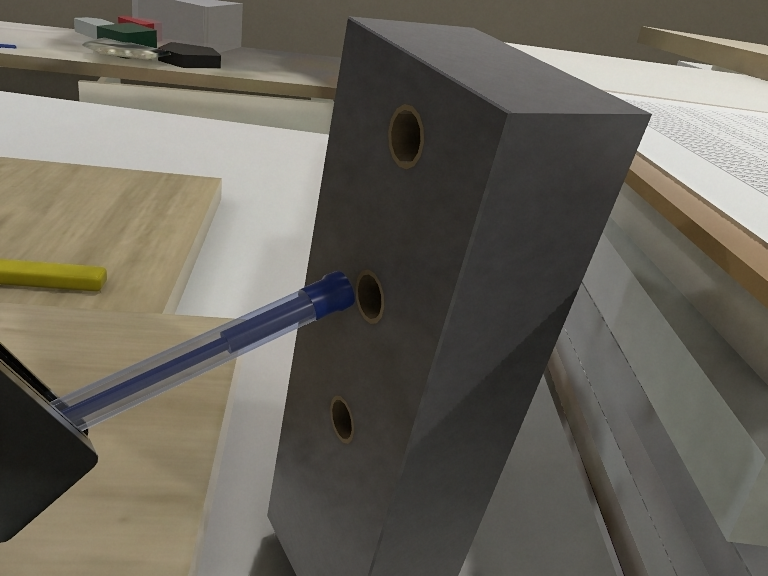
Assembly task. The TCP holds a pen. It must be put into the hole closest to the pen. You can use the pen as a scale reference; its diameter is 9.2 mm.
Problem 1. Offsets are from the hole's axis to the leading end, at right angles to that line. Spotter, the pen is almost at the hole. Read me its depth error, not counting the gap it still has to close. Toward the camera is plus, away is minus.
-1 mm
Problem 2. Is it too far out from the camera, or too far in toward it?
Too far out from the camera, 1 mm.
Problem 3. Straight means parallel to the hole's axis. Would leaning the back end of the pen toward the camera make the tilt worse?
No
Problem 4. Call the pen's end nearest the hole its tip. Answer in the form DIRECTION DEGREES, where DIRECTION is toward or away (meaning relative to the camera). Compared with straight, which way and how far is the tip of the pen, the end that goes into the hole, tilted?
toward 4.2
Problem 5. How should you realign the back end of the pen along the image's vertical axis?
Tilt it up
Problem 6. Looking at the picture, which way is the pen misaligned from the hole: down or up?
Up
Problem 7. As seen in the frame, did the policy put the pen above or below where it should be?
Above
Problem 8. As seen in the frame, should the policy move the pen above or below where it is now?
Below
